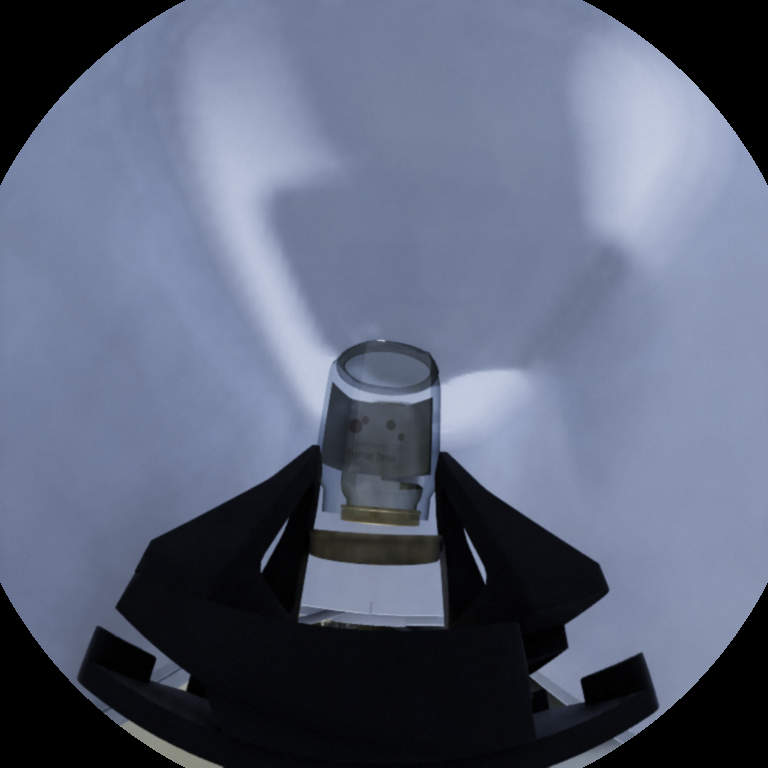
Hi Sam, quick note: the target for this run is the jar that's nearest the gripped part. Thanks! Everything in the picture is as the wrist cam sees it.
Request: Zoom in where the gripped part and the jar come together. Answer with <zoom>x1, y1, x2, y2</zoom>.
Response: <zoom>260, 430, 500, 670</zoom>
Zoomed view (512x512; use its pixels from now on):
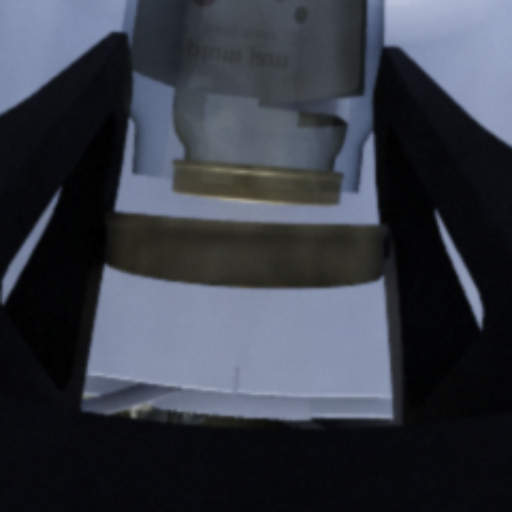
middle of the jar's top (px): [245, 186]
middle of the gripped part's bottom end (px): [246, 222]
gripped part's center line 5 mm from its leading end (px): [244, 250]
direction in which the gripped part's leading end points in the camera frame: [0.04, -0.87, 0.49]
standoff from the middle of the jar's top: 6.4 mm
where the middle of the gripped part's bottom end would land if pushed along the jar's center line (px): [249, 186]
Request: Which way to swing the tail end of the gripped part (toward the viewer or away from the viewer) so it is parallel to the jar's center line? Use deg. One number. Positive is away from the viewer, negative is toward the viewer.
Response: 4
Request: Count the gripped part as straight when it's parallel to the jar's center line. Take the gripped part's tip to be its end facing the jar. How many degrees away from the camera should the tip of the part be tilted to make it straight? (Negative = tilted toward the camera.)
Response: -4°
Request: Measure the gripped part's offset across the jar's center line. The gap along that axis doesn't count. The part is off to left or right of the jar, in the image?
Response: Right
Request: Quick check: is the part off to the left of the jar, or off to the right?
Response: It's off to the right.
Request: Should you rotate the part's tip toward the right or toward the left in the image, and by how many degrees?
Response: Toward the right, 2°
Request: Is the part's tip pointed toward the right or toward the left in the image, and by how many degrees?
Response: Toward the left, 2°
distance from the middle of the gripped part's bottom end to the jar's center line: 6.6 mm
